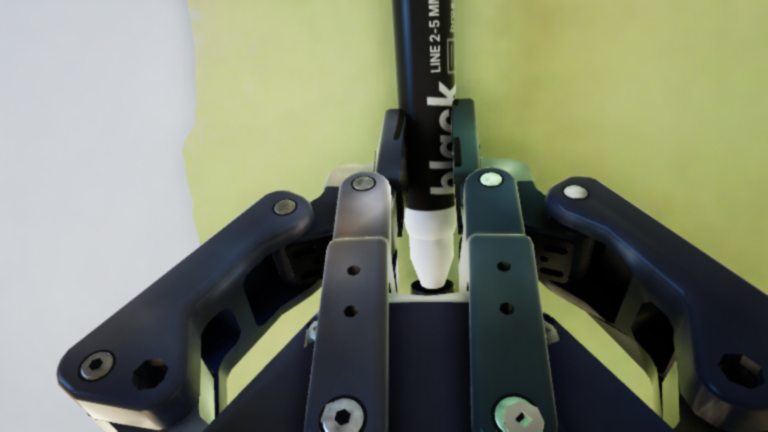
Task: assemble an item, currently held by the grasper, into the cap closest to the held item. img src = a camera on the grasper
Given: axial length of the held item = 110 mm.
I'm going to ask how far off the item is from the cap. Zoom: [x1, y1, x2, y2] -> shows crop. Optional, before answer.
[350, 140, 540, 330]
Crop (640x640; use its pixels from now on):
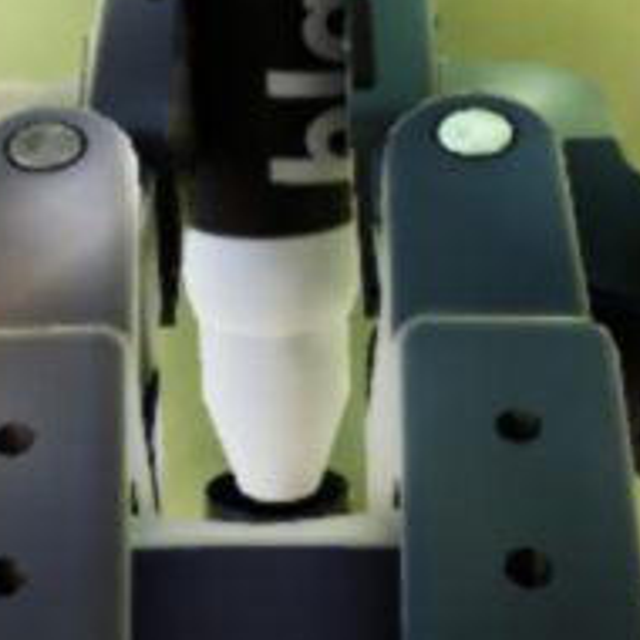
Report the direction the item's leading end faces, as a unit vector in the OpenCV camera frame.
[0.06, 0.95, 0.30]
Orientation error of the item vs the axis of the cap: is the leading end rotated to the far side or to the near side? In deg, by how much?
far side, 4.9 deg
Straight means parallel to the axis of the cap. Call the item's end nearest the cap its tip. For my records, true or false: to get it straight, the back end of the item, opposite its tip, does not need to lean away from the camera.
False
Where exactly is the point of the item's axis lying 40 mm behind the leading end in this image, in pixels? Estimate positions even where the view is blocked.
(265, 95)
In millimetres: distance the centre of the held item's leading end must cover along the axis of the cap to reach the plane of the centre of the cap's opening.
1.3 mm
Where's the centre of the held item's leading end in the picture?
(279, 483)
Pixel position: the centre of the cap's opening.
(276, 490)
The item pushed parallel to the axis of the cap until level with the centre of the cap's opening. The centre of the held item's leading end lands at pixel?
(279, 496)
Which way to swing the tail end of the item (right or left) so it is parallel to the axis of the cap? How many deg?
left, 0.8 deg
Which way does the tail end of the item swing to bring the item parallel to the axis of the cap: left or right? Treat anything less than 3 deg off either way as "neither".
neither
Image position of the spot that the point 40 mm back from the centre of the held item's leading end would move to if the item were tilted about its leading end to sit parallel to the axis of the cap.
(259, 90)
